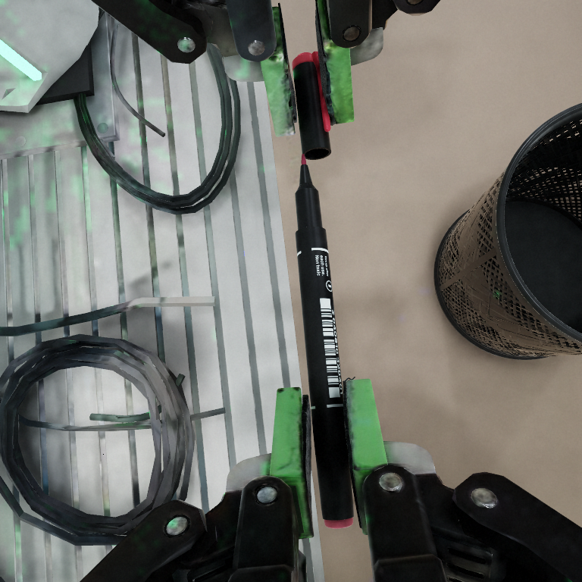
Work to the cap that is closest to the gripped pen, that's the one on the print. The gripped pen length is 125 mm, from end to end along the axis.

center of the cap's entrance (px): [316, 153]
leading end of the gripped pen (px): [302, 153]
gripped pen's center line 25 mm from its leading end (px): [309, 216]
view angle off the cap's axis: 66.5°
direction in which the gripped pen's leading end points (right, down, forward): [-0.08, -0.96, 0.27]
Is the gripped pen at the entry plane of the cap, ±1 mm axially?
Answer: yes
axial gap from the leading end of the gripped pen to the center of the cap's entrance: 0.3 mm
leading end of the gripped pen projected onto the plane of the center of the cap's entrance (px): [302, 153]
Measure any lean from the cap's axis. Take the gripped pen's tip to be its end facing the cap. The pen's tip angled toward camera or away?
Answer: away
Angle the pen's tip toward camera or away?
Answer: toward
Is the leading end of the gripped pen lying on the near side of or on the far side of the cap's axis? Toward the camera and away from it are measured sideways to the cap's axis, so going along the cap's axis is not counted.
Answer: near side
